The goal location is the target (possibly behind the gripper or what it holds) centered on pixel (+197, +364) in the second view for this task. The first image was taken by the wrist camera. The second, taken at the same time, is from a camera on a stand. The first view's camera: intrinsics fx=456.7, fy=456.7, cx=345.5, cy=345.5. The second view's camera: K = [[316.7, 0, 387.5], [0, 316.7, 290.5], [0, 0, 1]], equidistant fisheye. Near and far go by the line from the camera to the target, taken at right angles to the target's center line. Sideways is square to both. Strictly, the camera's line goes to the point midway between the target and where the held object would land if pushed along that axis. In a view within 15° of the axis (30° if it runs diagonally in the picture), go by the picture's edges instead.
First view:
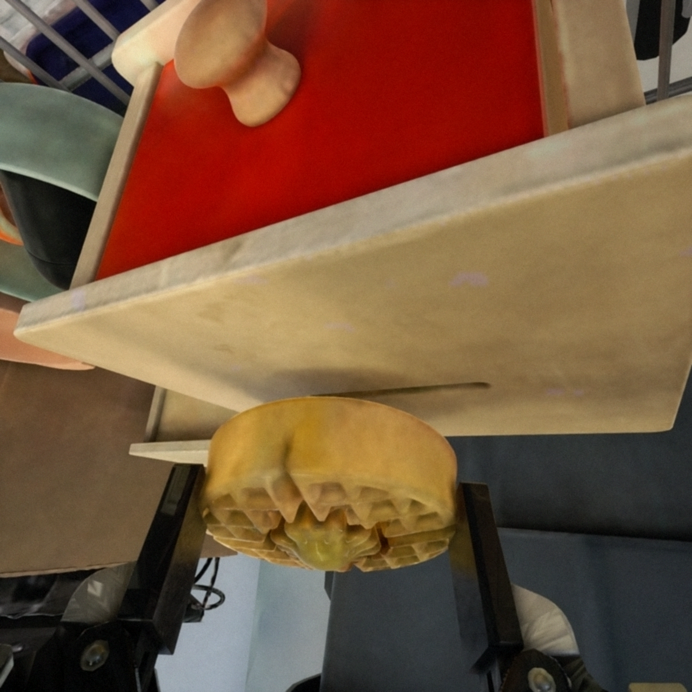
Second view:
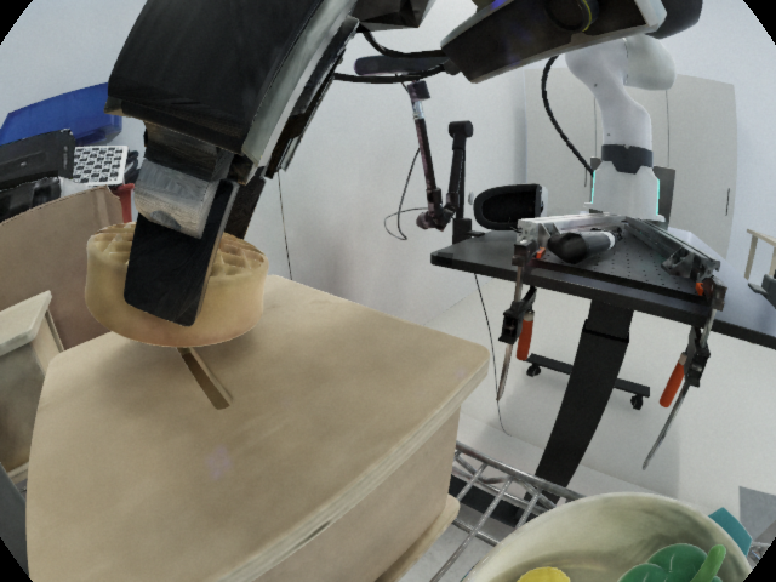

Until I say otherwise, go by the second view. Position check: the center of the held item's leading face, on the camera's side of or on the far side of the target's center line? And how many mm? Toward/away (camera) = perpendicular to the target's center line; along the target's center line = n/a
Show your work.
The second view: leading end at [173, 298], target at [197, 364]
The first view: leading end at [332, 460], target at [390, 392]
Let g be the gap along the axis, d the offset away from the second view's camera, and s the offset to the right in the second view
s ≈ -1.1 mm
In the second view it looks 26.7 mm out along the axis: 0.88 g + 0.47 d = 26.7
In the first view it looks -16.8 mm across the axis (right is positive): -0.95 d - 0.32 s = -16.8
Solving: g = 20.7 mm, d = 18.1 mm
Answer: Far side, 18.1 mm
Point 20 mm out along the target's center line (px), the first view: [387, 459]
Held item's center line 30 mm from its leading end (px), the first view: [324, 564]
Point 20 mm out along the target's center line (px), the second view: [181, 314]
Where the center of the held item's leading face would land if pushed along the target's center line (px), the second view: [188, 345]
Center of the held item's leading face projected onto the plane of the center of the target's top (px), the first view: [337, 396]
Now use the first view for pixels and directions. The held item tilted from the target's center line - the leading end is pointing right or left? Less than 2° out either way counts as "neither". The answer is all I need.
neither
